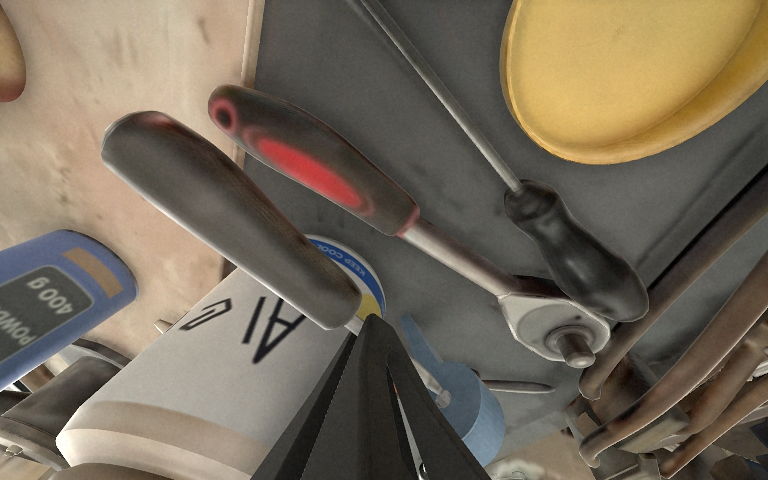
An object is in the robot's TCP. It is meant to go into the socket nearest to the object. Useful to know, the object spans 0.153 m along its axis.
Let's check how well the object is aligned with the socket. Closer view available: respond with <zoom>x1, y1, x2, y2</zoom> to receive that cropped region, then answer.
<zoom>380, 330, 480, 430</zoom>
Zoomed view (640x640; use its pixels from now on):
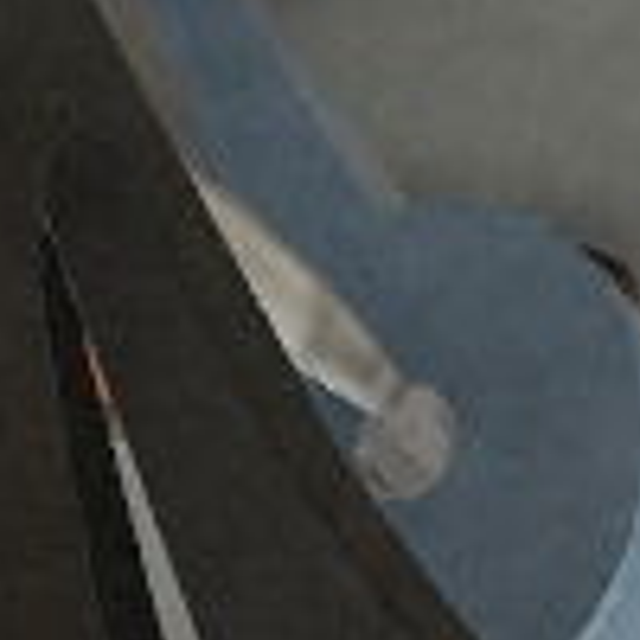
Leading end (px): (390, 394)
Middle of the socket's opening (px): (404, 439)
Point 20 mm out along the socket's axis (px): (252, 290)
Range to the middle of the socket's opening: 14.5 cm
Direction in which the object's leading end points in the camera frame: [0.65, 0.69, 0.32]

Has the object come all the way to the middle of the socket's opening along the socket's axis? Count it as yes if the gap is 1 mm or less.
No
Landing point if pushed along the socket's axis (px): (417, 420)
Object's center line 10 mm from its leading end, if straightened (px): (315, 320)

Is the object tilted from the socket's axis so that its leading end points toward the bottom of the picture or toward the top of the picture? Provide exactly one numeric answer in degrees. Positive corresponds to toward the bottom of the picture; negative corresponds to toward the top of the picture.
-3

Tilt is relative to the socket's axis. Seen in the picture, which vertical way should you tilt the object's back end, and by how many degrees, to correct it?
Up, 3°
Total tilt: 3 degrees
